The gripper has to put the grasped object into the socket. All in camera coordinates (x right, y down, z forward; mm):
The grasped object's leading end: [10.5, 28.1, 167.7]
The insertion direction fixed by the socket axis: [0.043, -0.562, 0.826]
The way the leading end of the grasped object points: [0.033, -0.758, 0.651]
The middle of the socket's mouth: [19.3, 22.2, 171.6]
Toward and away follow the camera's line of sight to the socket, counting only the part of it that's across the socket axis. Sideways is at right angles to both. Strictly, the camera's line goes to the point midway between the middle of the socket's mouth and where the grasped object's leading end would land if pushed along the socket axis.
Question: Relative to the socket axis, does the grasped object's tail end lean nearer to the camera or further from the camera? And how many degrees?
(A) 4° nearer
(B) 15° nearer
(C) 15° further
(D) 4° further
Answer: C
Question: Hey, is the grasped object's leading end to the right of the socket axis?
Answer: No
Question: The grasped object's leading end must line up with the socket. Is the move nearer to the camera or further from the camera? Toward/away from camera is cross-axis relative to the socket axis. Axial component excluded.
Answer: Nearer
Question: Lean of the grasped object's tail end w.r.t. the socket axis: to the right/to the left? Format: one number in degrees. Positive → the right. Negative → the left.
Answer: -1
